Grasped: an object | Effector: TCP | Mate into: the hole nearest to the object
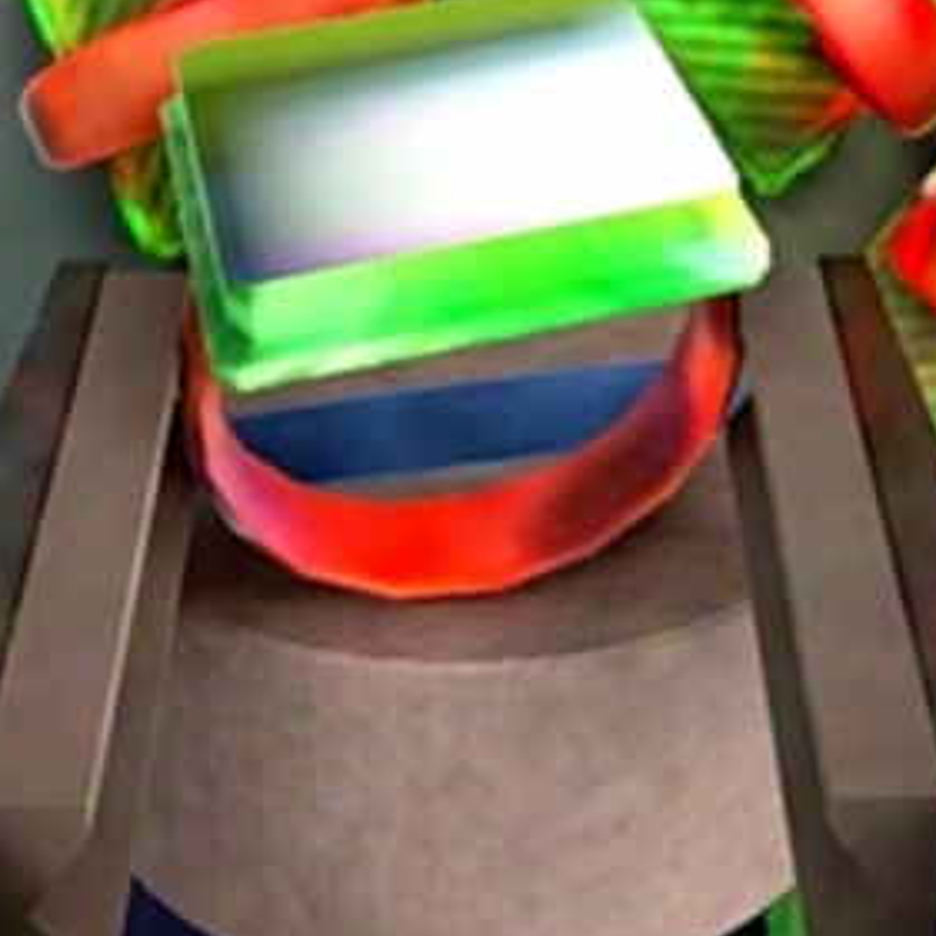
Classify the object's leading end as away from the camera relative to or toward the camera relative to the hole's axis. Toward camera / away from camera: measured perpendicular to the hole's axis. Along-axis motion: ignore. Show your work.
Leading end at (483, 555), hole at (469, 422)
Gap along the axis ≈ 1.1 mm
Pushed straight in, it lands at (483, 566)
Its miss has a component of 143.2 px toward the camera
Scale that way ≈ 5.56 px/mm
Offset = 143.2 / 5.56 = 25.8 mm
So: Toward
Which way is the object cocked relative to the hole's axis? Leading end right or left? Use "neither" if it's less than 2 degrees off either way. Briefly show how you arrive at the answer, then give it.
Leading end at (483, 555)
30 mm back along its center line: (456, 288)
If it were straight, that would be at (479, 258)
The difference has a component of 23.5 px left
At about 11.48 px/mm, that's 23.5 / 11.48 = 2.0 mm
Its tail end leans asin(2.0 / 30) = 4° that way, so its leading end points right
So: Right
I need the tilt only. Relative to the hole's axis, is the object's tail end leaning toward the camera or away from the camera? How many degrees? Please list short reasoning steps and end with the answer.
If it were straight, the object would be seen about 57° from end-on
It's seen about 48° from end-on
Its tail end leans 57 - 48 = 9° toward the camera, so its leading end points away from the camera
So: Toward, 9 degrees
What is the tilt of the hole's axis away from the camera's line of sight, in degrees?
60 degrees
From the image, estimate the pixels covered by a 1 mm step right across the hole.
9.7
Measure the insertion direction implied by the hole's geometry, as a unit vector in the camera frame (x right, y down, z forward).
[0.01, 0.96, 0.29]
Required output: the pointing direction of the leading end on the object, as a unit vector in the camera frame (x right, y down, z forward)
[0.07, 0.90, 0.44]
